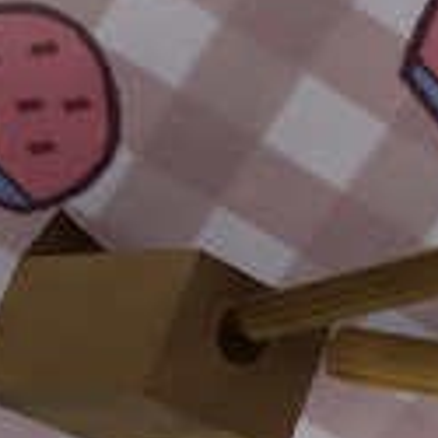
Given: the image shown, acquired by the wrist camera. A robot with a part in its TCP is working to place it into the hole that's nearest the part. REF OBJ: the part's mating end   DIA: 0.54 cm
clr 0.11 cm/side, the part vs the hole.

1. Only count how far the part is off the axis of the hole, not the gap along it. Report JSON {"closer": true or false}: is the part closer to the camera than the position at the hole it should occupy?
{"closer": true}

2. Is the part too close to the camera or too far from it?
Too close

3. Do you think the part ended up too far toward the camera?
Yes

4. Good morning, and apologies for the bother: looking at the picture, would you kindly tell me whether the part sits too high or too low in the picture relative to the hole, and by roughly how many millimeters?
Too high, by 2 mm

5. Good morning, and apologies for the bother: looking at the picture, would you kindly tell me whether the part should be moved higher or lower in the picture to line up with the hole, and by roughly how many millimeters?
Lower, by 2 mm

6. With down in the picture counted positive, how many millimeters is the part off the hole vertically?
-2 mm

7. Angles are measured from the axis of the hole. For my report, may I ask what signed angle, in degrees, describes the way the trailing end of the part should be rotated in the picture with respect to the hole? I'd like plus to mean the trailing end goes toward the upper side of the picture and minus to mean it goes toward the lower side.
-11°

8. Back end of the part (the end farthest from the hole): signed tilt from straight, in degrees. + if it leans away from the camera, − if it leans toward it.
14°

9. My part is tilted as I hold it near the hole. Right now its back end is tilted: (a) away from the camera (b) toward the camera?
a
